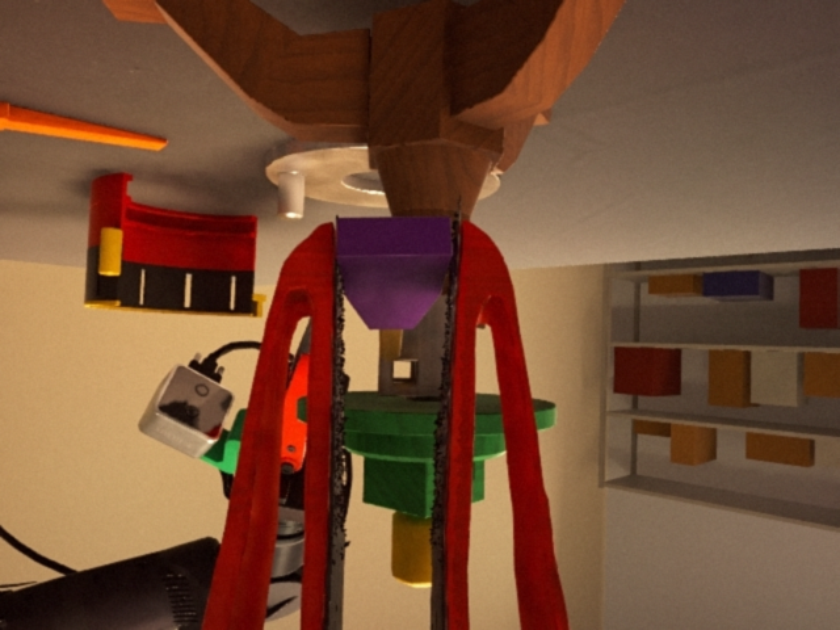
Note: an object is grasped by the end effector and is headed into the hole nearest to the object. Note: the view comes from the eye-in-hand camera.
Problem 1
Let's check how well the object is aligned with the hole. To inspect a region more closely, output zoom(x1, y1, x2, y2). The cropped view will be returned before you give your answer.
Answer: zoom(320, 280, 460, 420)
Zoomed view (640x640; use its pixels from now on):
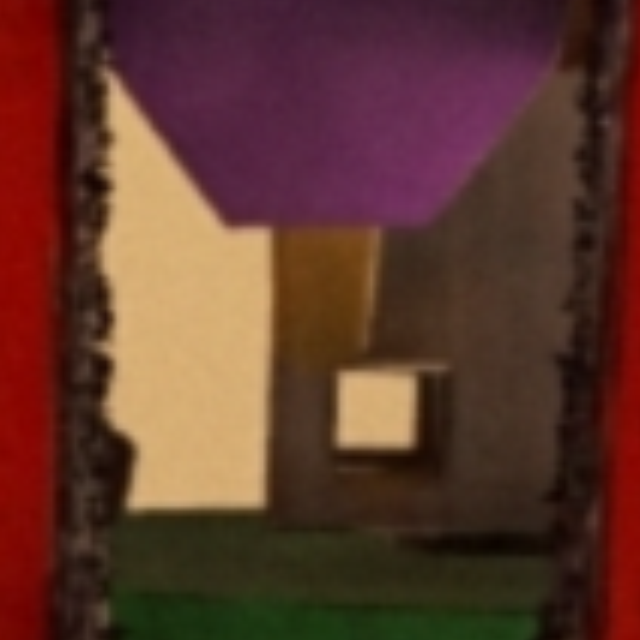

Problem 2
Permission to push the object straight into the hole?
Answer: No. Tilt the object's rear end 14° toward the bottom of the picture, pivoting on its leading end. Roll it 3° clockwise, as seen from its rear end. Shift the object 3.8 mm right and 5.0 mm toward the bottom of the picture. Then push it straight in.
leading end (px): [319, 333]
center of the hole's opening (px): [388, 424]
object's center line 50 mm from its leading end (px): [330, 47]
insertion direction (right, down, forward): [-0.06, 0.04, 1.00]
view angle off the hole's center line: 3°
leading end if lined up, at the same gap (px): [388, 424]
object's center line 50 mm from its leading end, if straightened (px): [340, 354]
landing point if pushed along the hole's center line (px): [319, 333]
